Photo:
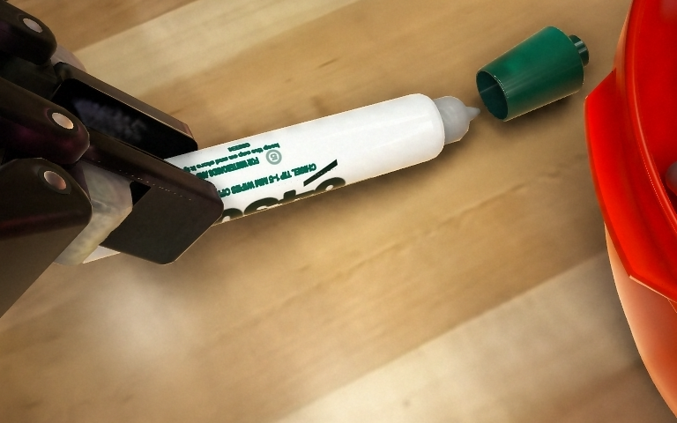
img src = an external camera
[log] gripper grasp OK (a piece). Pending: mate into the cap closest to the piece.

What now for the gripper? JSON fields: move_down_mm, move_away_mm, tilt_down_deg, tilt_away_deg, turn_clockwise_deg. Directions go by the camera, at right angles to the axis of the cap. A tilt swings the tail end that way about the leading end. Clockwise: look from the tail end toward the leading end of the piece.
{"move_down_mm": -2.0, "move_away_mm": -1.4, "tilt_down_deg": 10, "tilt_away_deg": 8, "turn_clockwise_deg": 0}
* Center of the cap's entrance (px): (492, 95)
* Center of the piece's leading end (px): (479, 110)
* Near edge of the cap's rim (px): (501, 90)
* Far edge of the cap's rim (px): (482, 100)
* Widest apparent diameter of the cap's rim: 53 px
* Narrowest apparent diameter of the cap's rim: 21 px
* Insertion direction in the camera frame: [0.87, -0.46, 0.17]
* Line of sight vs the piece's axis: 60.2°
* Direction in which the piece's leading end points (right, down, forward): [0.91, -0.28, 0.31]
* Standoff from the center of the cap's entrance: 5 mm
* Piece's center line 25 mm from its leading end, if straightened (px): (397, 153)
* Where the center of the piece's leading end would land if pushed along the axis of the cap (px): (493, 103)
